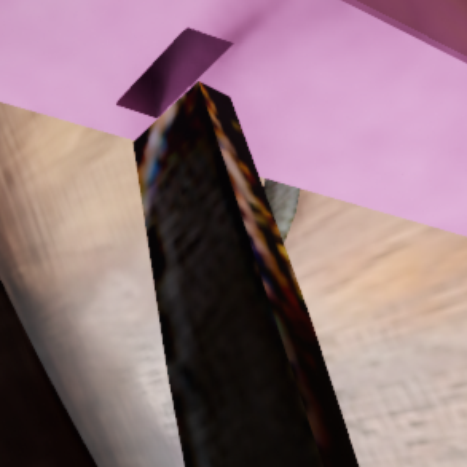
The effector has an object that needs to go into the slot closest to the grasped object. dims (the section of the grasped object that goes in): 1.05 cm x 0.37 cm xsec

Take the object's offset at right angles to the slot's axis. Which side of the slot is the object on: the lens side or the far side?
the far side
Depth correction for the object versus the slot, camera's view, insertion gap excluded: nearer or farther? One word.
nearer
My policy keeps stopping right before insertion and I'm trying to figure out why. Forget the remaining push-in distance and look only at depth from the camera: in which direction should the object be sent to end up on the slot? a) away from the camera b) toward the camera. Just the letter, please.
b
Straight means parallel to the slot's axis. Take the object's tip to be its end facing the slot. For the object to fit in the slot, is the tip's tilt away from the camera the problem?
Yes
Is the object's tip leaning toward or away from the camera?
It's leaning away from the camera.
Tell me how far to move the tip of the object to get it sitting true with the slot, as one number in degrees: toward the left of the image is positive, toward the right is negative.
-2°
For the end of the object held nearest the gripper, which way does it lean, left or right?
right
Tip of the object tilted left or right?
Left
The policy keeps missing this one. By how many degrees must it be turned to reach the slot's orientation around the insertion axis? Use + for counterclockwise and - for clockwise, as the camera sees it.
6°
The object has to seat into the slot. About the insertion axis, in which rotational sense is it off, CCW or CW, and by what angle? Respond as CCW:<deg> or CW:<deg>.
CW:6
